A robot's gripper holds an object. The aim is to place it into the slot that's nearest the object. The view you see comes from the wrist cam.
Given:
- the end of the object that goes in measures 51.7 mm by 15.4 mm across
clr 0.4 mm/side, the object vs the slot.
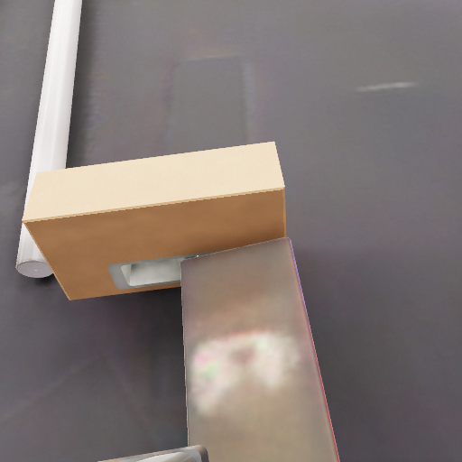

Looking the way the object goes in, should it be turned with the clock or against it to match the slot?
With it
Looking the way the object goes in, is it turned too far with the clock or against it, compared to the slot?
Against it
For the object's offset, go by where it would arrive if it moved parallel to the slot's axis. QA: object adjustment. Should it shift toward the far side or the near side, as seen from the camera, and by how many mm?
Far side, 10.2 mm
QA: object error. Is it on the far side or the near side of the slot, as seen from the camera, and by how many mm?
Near side, 10.2 mm
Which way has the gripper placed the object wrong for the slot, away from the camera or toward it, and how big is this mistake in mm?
Toward the camera, 10.2 mm.
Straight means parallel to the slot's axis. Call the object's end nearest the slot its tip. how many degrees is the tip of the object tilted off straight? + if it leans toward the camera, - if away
+5°
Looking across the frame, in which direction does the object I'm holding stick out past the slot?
To the right.
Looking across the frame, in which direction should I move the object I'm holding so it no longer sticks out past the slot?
To the left.
